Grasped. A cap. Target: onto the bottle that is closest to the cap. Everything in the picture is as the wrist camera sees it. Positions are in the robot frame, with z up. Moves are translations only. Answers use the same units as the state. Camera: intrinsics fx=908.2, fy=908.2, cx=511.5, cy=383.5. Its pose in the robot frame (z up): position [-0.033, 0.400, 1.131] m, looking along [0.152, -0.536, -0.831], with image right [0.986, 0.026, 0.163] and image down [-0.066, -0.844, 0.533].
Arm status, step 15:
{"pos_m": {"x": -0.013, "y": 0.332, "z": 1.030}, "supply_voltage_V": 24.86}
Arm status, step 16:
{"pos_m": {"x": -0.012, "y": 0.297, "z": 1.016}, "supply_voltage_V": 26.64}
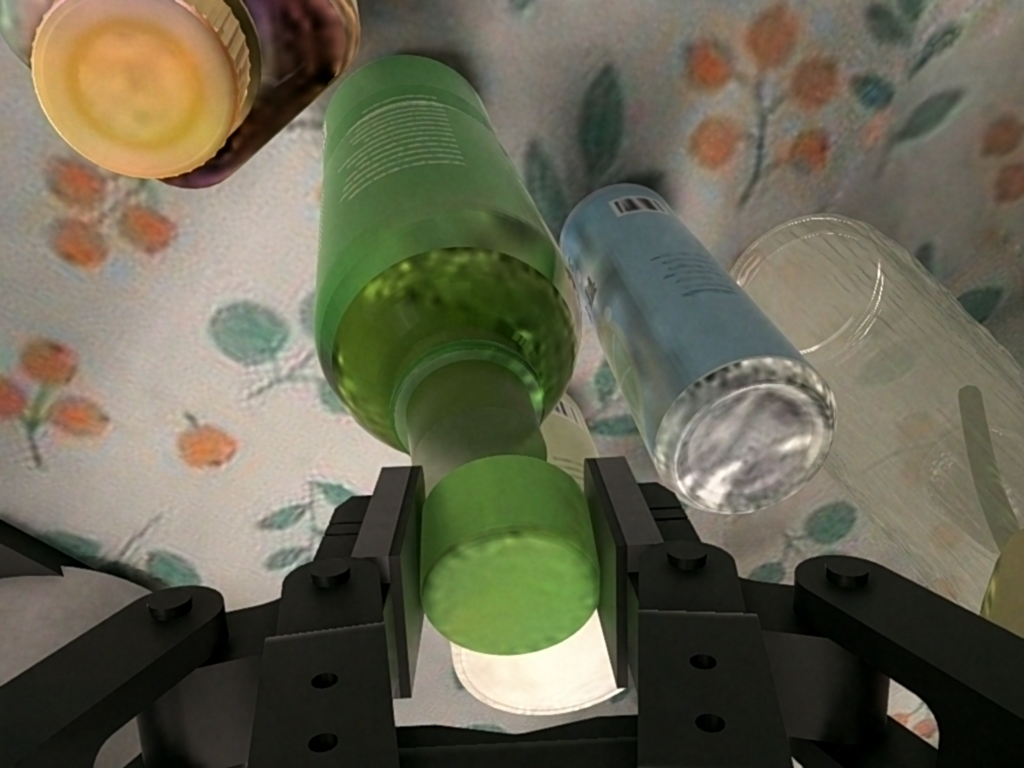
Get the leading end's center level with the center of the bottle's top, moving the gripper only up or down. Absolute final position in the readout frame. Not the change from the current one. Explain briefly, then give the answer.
Now at {"x": -0.012, "y": 0.297, "z": 1.016}
Move by {"x": 0.000, "y": 0.000, "z": -0.019}
x: -0.012 + 0.000 = -0.012
y: 0.297 + 0.000 = 0.297
z: 1.016 - 0.019 = 0.997
So: {"x": -0.012, "y": 0.297, "z": 0.997}
